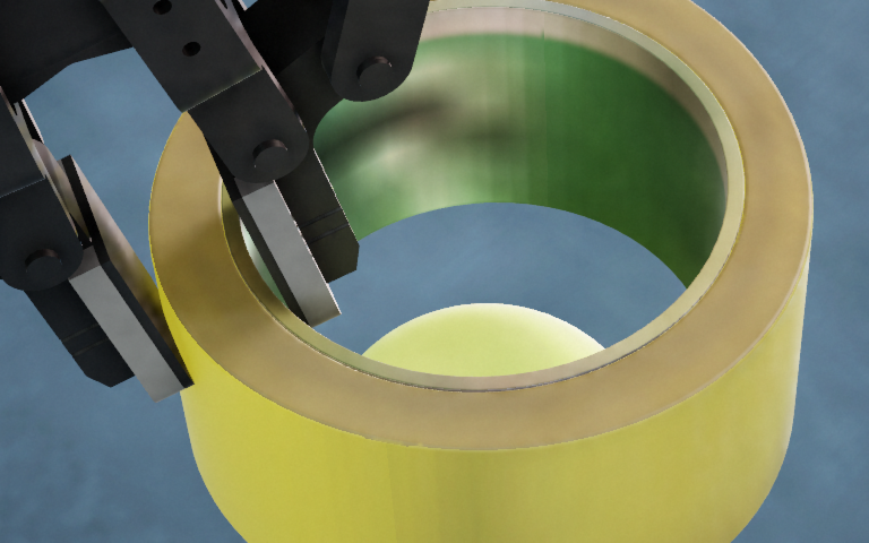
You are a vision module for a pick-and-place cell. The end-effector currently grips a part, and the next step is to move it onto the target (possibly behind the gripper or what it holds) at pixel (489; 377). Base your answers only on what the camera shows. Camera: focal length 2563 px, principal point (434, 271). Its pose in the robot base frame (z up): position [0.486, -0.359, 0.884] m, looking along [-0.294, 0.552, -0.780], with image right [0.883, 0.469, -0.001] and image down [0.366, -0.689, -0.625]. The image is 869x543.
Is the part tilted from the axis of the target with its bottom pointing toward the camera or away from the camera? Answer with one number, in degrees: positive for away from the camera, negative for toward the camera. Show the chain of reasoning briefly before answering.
If it were straight, the part would be seen about 37° from end-on
It's seen about 37° from end-on
Its upper end leans 37 - 37 = 0°
Answer: 0
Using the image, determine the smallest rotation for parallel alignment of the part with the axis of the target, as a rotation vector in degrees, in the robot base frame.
[-1, 3, 0]
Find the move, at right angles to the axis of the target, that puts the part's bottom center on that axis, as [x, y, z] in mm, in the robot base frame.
[-2.9, 5.2, 0.0]
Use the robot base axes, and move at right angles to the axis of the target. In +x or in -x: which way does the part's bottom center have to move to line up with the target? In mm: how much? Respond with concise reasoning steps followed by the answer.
Move right ≈ -0.3 mm, along [0.90, 0.44, 0.00]
Move away from the camera ≈ 5.9 mm, along [-0.44, 0.90, 0.00]
x: -0.3 × 0.9 + 5.9 × -0.44 = -2.9 mm
Answer: -x, 2.9 mm
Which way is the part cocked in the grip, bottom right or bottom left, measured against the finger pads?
left
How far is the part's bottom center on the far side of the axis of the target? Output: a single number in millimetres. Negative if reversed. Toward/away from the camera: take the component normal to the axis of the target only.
-5.9
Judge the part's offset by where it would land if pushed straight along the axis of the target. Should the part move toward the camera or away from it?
away
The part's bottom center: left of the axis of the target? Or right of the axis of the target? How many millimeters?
right, 0.3 mm
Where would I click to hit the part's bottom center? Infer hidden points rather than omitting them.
(491, 370)
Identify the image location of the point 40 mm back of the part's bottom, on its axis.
(483, 217)
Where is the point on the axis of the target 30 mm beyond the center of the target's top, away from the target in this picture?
(492, 269)
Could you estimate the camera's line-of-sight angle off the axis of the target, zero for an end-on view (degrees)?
36°
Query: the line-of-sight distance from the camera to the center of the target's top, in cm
44.6 cm
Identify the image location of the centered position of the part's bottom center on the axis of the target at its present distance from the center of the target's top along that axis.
(490, 342)
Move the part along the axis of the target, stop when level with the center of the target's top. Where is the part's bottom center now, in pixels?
(490, 404)
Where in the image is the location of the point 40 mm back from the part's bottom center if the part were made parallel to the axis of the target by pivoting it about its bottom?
(495, 219)
